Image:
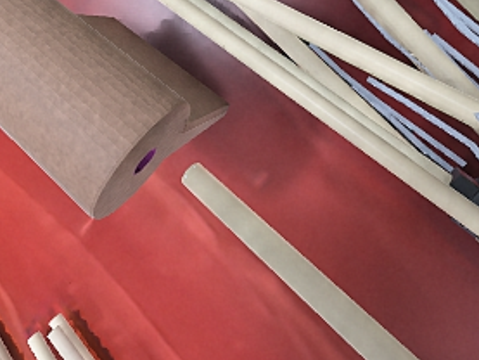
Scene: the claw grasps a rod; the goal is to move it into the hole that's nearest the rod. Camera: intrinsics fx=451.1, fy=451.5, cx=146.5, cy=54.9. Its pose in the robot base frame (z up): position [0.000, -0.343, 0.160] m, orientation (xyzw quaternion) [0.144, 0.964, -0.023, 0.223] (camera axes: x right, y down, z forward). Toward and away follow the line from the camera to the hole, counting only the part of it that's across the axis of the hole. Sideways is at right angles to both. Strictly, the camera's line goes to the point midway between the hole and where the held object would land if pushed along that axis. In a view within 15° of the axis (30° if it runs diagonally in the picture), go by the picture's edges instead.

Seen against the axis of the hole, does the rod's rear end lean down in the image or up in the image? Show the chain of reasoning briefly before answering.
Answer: Leading end at x=190, y=173
30 mm back along its center line: x=327, y=300
If it were straight, that would be at x=329, y=290
The difference has a component of 9.3 px down in the image
At about 6.31 px/mm, that's 9.3 / 6.31 = 1.5 mm
Its rear end leans asin(1.5 / 30) = 3° that way, so its leading end points up in the image
Answer: Down
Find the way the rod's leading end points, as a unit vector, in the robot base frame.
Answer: [0.66, -0.71, -0.25]
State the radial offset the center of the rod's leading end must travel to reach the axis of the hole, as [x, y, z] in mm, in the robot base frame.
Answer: [3.4, 2.7, 0.4]
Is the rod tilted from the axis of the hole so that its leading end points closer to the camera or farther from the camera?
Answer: Farther
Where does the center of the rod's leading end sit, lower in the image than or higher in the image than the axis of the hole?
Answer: Higher
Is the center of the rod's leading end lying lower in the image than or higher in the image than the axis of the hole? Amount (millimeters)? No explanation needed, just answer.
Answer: 4.1 mm higher
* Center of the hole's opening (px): x=145, y=161
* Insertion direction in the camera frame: [-0.75, -0.57, 0.35]
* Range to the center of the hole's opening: 9.3 cm
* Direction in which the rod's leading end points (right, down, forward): [-0.64, -0.50, 0.58]
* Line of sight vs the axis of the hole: 78°
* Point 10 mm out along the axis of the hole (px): x=183, y=195
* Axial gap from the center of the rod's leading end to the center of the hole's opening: 8.6 mm
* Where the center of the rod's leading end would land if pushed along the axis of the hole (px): x=156, y=144
